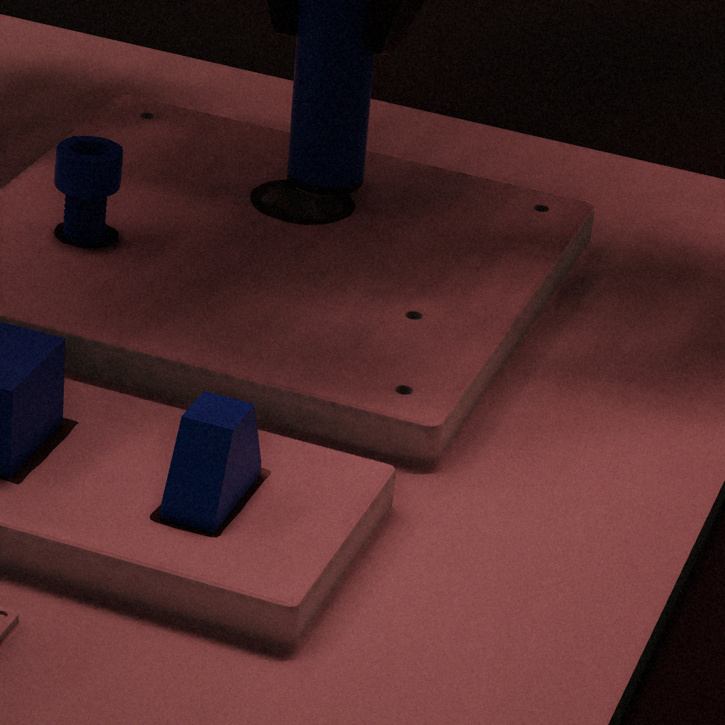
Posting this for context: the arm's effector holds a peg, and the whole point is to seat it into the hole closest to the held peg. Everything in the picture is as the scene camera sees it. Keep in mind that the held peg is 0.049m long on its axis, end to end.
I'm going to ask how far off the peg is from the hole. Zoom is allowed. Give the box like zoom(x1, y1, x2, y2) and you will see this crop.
zoom(210, 0, 550, 340)
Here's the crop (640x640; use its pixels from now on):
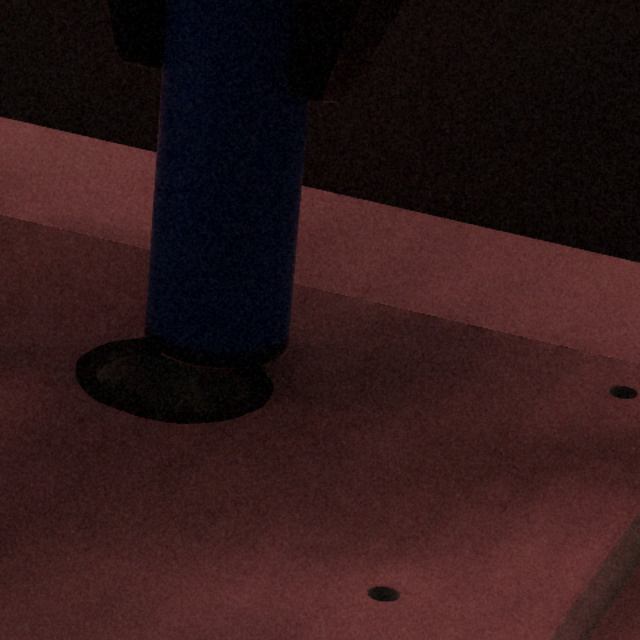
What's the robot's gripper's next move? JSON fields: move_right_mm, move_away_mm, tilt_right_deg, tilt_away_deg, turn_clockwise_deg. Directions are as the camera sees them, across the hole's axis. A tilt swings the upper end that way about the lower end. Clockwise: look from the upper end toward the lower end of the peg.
{"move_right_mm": -4.3, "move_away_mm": -5.7, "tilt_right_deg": 1, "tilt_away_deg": 1, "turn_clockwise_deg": 0}
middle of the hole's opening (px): (173, 378)
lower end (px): (216, 340)
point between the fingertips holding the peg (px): (245, 85)
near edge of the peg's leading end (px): (213, 371)
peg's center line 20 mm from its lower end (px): (229, 174)
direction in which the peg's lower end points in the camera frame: [-0.08, 0.87, 0.49]
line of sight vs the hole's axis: 65°
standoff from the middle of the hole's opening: 2.5 mm
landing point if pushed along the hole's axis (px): (214, 361)
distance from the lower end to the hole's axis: 7.1 mm
